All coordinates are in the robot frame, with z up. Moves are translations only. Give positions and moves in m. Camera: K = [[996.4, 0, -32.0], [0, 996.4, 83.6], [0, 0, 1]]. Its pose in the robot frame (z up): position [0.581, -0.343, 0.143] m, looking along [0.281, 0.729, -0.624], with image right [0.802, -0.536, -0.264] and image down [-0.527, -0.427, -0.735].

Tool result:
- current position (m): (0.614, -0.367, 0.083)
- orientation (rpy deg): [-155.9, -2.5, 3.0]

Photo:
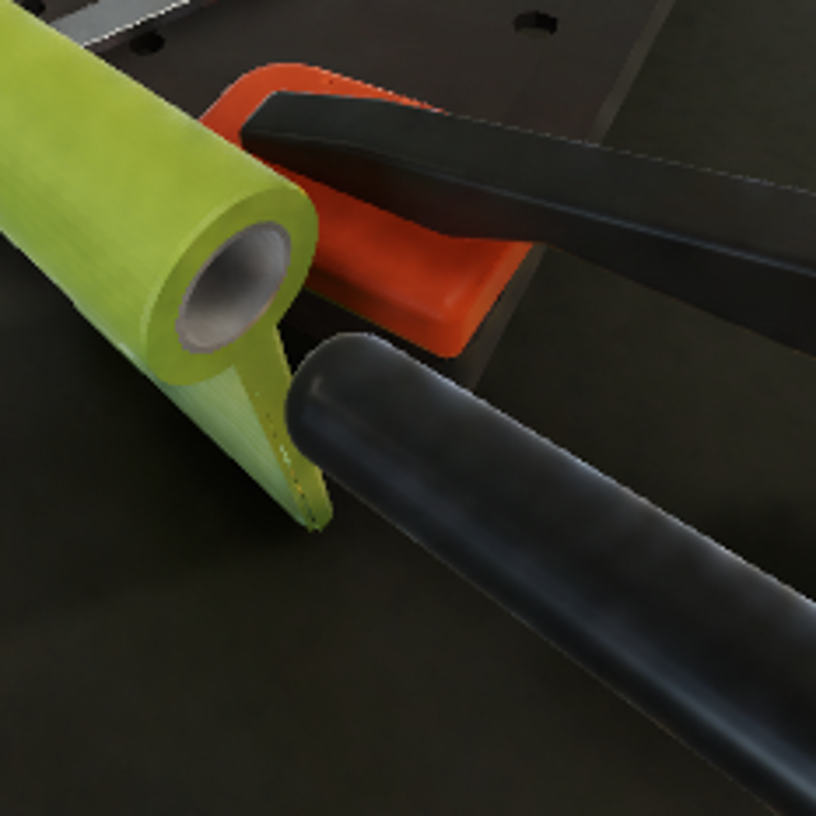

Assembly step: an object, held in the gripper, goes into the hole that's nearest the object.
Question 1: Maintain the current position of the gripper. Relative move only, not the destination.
(0.000, 0.000, 0.000)
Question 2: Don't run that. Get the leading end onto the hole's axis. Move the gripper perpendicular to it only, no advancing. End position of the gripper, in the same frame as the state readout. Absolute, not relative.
(0.615, -0.367, 0.085)
